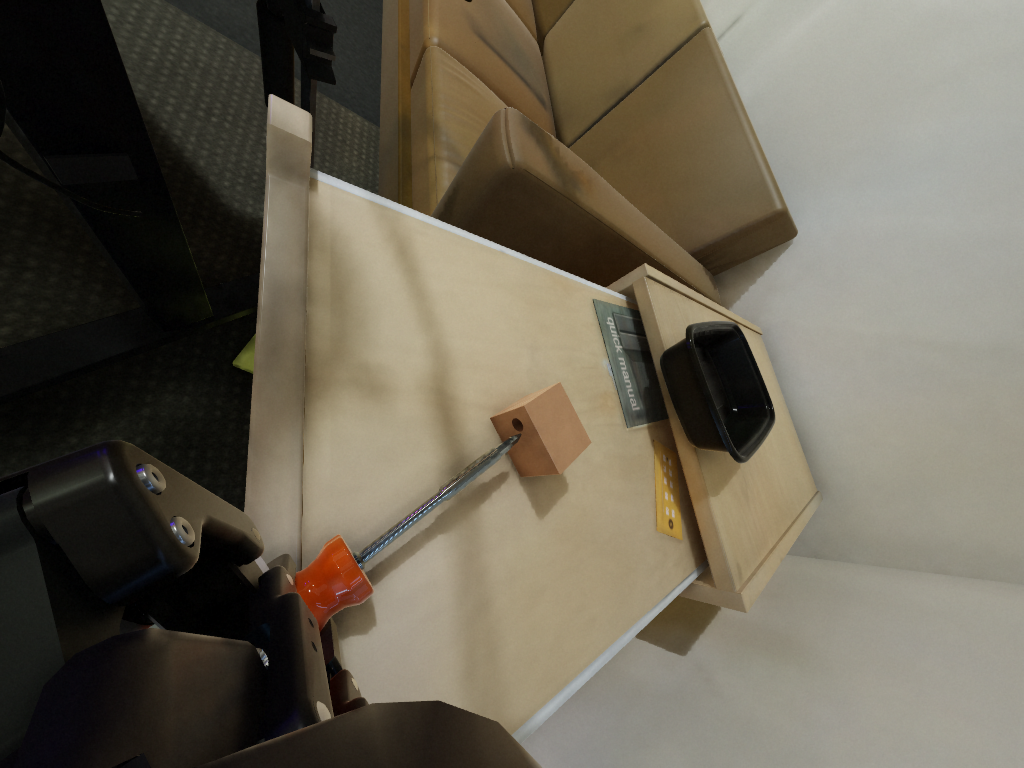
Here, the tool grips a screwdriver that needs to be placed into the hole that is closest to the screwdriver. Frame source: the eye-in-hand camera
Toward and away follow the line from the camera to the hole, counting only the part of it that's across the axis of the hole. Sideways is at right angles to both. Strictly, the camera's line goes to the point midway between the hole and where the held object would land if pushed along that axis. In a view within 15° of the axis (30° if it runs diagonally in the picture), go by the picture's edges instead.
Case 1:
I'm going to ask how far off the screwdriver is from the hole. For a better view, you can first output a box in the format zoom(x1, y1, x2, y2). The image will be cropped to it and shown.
zoom(490, 380, 590, 480)
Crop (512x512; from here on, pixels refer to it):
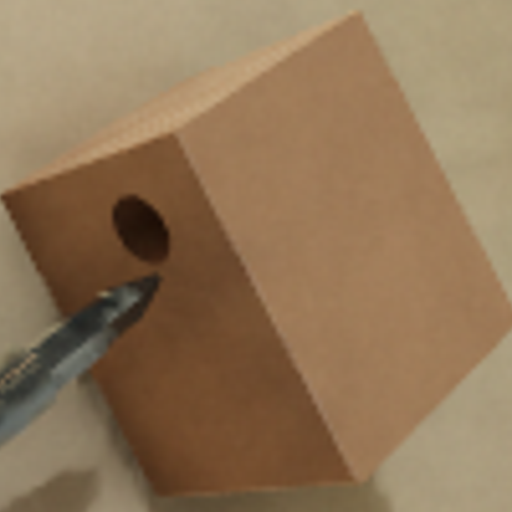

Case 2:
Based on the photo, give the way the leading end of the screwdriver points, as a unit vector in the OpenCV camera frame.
[0.69, -0.43, 0.58]

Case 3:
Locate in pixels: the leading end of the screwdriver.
(157, 277)

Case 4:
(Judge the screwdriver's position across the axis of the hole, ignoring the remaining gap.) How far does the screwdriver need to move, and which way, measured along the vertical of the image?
6.1 mm toward the top

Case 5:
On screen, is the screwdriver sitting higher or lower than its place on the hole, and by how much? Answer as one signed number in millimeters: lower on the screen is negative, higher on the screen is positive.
-6.1 mm

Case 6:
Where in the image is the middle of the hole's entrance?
(141, 230)

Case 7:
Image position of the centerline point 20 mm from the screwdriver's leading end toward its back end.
(44, 366)

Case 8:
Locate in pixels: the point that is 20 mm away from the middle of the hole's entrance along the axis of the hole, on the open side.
(34, 305)

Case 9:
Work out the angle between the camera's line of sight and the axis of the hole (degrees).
52°

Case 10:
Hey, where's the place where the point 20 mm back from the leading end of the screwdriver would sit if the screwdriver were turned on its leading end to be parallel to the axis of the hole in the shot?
(49, 358)

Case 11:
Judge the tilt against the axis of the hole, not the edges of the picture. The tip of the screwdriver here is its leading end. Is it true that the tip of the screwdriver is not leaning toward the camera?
No

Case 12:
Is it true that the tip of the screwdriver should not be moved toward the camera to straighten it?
Yes

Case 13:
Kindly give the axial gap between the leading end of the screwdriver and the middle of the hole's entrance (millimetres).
4.4 mm

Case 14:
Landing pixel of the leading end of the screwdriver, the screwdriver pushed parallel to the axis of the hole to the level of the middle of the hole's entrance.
(179, 261)

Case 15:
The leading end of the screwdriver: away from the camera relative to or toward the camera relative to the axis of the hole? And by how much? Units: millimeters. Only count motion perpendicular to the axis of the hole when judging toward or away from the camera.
toward, 2.8 mm

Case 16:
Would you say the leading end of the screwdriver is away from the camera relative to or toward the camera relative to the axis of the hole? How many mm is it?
toward, 2.8 mm
